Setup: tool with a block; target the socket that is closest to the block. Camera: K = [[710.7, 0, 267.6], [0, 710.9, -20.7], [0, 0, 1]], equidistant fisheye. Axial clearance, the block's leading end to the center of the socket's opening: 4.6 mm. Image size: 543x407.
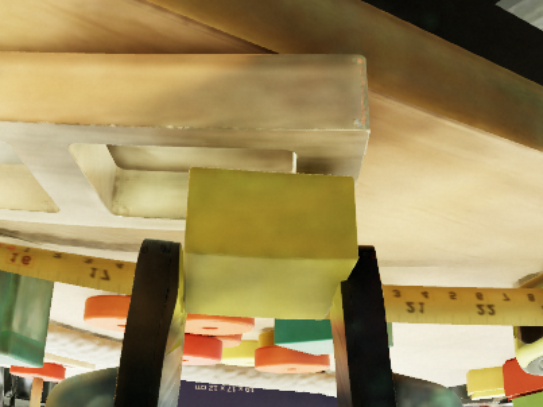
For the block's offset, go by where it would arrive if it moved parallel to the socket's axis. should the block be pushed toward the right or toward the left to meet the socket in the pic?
toward the left
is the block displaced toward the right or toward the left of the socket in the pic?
toward the right
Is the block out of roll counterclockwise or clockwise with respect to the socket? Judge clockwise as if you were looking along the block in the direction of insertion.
Clockwise
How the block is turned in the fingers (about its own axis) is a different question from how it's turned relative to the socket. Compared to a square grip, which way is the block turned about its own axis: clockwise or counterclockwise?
Clockwise
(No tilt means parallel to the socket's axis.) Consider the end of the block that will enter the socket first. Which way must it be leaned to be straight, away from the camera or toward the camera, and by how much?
Toward the camera, 7°
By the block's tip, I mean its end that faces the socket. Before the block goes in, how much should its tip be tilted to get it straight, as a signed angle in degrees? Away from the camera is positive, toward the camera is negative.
-7°
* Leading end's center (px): [263, 212]
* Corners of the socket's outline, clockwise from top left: [65, 140], [296, 146], [293, 221], [111, 216]
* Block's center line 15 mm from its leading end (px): [262, 286]
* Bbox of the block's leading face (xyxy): [187, 164, 354, 249]
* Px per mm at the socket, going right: 5.3
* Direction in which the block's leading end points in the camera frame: [0.01, -0.70, 0.71]
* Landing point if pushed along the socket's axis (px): [263, 189]
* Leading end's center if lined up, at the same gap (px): [189, 209]
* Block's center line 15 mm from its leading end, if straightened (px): [262, 289]
